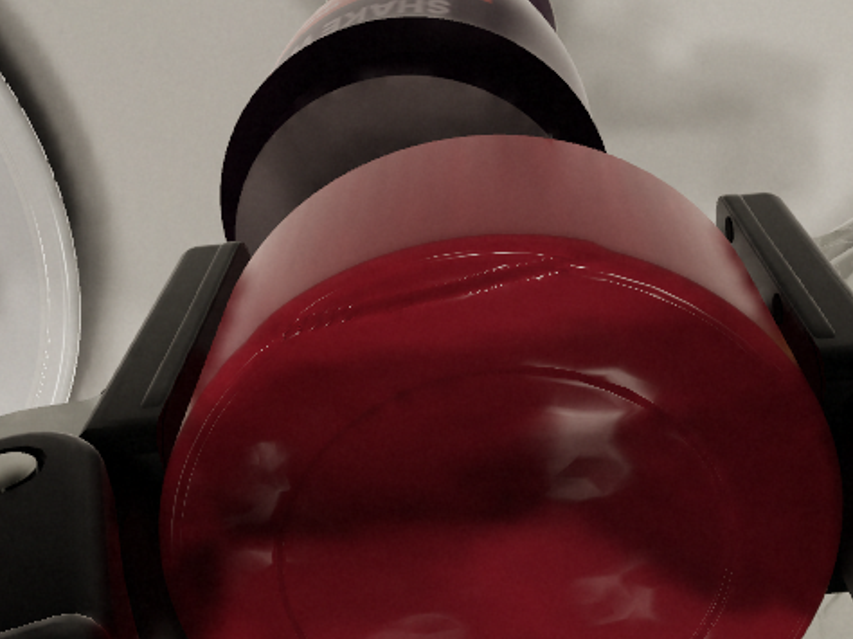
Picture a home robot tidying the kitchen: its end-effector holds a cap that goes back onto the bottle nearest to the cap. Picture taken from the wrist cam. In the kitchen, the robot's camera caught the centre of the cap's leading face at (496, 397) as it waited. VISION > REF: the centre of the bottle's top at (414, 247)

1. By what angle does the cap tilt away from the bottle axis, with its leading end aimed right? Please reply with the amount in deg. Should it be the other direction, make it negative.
-1.2
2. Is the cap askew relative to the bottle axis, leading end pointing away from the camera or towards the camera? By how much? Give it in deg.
Towards, 0.5 degrees
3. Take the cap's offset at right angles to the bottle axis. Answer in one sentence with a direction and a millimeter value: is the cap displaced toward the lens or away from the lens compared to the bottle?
It is displaced 1.3 mm toward the lens.
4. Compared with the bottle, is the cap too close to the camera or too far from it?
Too close
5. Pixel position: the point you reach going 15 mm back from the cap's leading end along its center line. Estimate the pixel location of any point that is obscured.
(503, 502)
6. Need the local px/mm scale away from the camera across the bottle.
7.7
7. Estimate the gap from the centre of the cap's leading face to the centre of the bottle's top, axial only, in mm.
35.2 mm
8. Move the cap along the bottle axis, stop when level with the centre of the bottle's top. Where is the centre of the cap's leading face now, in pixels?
(490, 241)
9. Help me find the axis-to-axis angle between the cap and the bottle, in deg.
1.3 degrees
